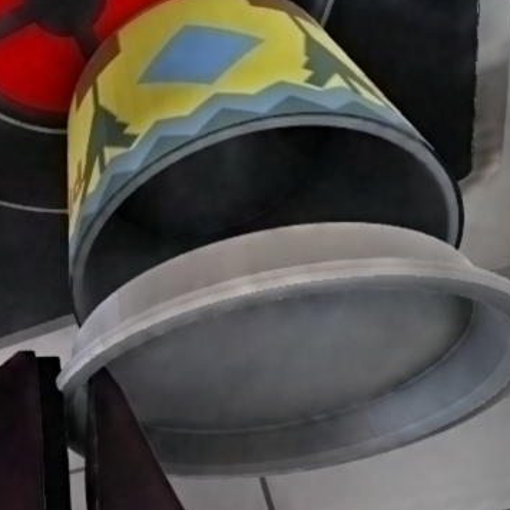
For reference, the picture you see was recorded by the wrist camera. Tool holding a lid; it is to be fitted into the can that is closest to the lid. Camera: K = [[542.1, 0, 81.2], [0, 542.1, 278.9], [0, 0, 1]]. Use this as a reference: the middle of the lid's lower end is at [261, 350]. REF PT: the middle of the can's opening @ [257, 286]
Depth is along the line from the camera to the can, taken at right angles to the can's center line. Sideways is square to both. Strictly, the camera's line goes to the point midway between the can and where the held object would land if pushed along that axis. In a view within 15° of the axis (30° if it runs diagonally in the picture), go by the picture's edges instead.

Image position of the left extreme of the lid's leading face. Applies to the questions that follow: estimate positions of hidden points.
[87, 390]
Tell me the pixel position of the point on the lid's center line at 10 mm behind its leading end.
[278, 412]
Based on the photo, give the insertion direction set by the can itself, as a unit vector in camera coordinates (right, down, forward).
[-0.03, -0.70, 0.71]
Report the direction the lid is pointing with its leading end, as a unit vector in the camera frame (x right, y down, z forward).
[-0.04, -0.80, 0.59]
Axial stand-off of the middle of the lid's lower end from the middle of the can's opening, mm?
12.7 mm
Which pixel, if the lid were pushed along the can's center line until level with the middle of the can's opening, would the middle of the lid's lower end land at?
[241, 290]
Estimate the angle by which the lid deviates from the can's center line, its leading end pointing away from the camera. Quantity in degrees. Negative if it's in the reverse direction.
-9
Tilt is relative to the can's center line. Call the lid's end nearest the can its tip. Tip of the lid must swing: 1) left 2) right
1
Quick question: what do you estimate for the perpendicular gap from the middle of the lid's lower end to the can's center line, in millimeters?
2.6 mm
